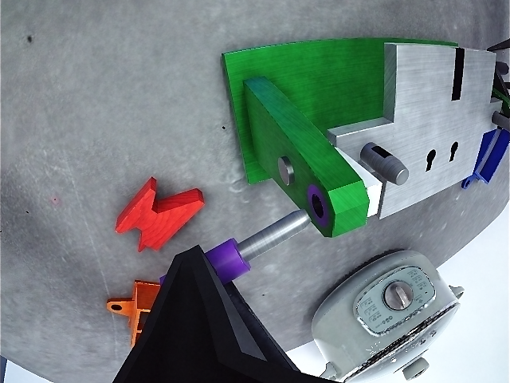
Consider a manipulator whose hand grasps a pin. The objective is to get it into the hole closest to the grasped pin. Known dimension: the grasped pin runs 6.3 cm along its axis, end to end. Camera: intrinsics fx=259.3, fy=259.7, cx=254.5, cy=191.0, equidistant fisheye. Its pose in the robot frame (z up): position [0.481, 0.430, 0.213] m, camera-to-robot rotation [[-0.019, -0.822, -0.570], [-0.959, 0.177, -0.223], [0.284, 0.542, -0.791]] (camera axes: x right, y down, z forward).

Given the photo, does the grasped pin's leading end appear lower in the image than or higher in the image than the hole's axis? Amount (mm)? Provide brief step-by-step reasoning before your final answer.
Leading end at (307, 215), hole at (317, 205)
Gap along the axis ≈ 6.1 mm
Pushed straight in, it lands at (321, 210)
Its miss has a component of 5.2 px down in the image
Scale that way ≈ 2.54 px/mm
Offset = 5.2 / 2.54 = 2.0 mm
Answer: lower, 2.0 mm

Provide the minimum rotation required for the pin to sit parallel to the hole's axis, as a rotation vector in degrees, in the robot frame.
[-3, -1, -14]

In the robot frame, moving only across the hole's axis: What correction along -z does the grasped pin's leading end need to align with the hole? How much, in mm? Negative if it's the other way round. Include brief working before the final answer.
Move down in the image ≈ -2.0 mm, along [-0.70, -0.10, 0.71]
Move farther from the camera ≈ 2.9 mm, along [-0.70, -0.11, -0.71]
z: -2.0 × 0.71 + 2.9 × -0.71 = -3.5 mm
Answer: 3.5

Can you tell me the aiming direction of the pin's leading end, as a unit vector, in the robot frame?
[0.39, -0.92, -0.04]

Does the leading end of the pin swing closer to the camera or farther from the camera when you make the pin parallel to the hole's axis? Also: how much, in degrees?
farther, 8°

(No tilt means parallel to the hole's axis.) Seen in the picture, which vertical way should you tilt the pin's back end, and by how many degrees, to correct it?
Up, 12°

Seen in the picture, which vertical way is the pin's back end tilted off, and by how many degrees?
Down, 12°

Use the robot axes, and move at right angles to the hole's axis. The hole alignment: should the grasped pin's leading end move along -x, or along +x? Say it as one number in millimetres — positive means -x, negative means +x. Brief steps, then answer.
Move down in the image ≈ -2.0 mm, along [-0.70, -0.10, 0.71]
Move farther from the camera ≈ 2.9 mm, along [-0.70, -0.11, -0.71]
x: -2.0 × -0.7 + 2.9 × -0.7 = -0.6 mm
Answer: 0.6

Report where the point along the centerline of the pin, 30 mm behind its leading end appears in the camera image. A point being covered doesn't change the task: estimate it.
(239, 254)

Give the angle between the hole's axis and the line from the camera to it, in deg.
70°

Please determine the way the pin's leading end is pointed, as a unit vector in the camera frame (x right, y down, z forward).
[0.86, -0.50, 0.02]
